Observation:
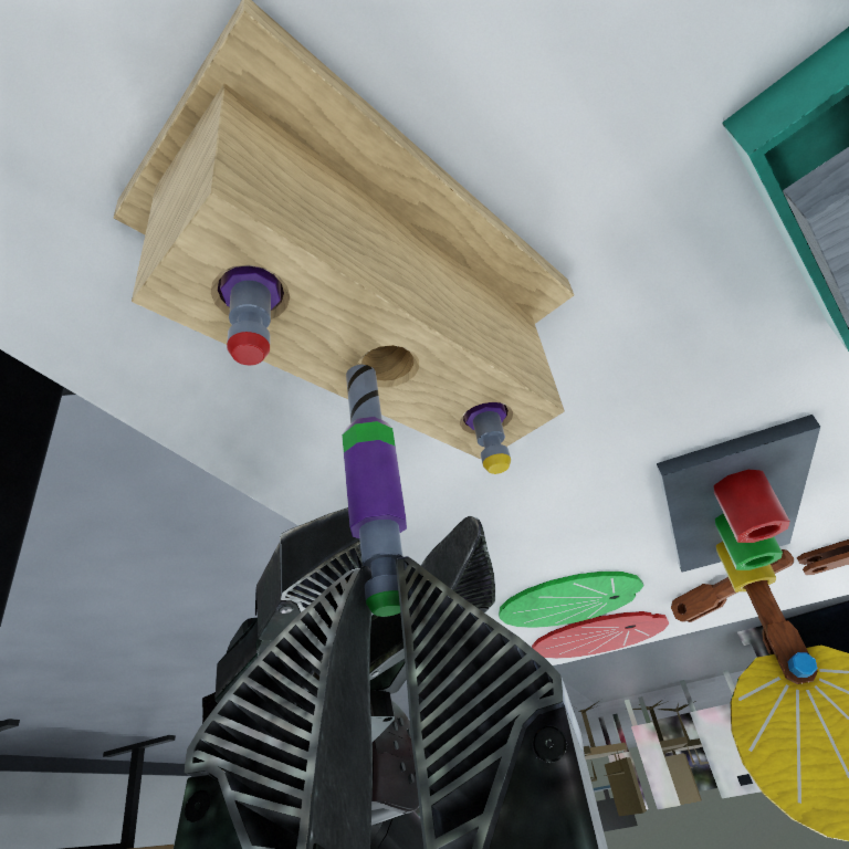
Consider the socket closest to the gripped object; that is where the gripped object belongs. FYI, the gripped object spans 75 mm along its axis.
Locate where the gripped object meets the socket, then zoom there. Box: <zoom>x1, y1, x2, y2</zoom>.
<zoom>290, 320, 470, 500</zoom>
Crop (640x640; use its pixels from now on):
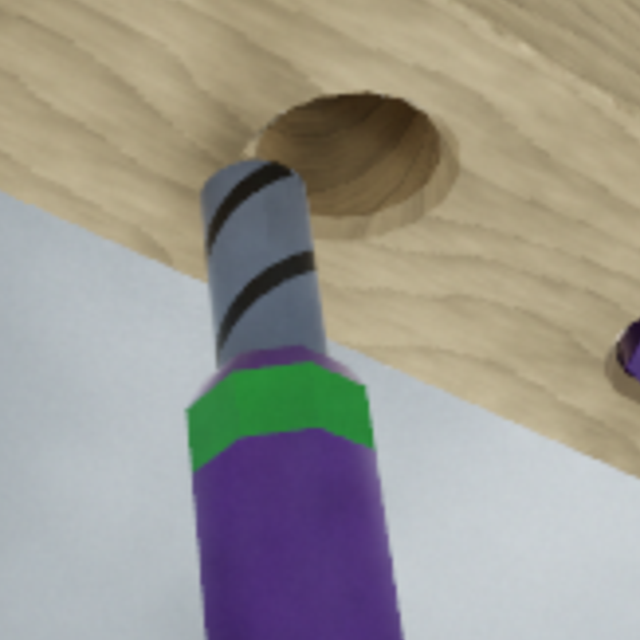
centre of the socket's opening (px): (350, 169)
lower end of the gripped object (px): (250, 169)
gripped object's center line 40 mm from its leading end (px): (297, 572)
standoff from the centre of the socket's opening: 2 mm
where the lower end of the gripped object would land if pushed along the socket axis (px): (248, 155)
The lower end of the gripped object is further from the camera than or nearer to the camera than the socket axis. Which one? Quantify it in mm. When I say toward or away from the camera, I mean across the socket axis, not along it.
nearer, 3 mm
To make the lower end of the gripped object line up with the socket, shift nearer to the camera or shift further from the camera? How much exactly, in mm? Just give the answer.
further, 3 mm
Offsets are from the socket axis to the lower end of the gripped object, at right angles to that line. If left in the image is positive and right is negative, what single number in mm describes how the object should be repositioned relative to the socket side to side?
-9 mm
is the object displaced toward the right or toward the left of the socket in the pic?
toward the left
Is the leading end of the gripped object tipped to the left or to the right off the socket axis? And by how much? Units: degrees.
left, 1°
